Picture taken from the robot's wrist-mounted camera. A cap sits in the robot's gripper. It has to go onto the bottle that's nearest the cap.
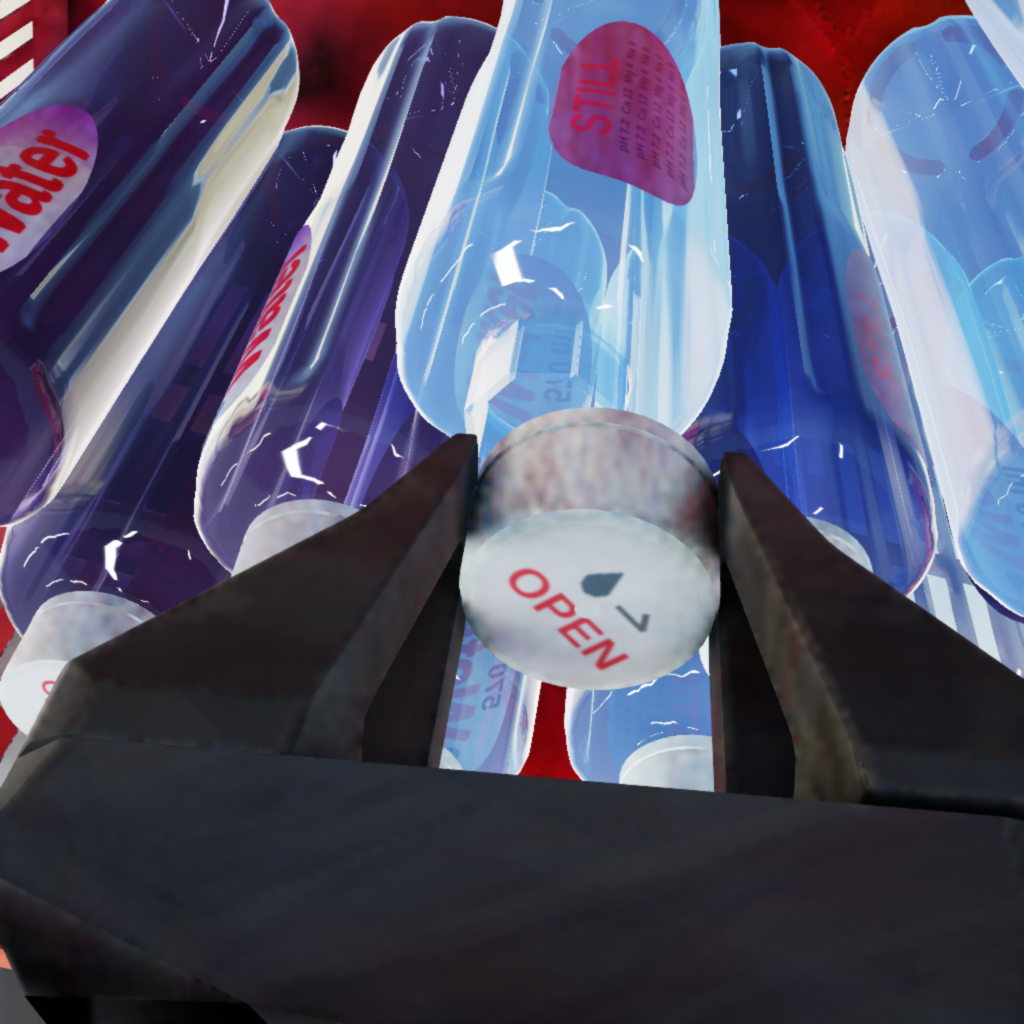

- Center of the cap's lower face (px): (595, 504)
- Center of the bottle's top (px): (544, 440)
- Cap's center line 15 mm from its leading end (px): (589, 583)
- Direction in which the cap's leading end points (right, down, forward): [0.11, -0.65, 0.75]
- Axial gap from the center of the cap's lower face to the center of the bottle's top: 2.9 cm
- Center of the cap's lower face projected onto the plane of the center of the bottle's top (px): (605, 380)
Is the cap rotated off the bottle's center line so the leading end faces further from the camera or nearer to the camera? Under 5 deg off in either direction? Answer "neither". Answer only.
neither
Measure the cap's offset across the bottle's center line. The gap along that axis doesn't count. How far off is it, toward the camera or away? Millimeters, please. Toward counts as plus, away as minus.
+12 mm
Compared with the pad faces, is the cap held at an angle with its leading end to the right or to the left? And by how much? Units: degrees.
Right, 0.5 deg
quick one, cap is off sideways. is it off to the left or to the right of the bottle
to the right
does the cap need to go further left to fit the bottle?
yes
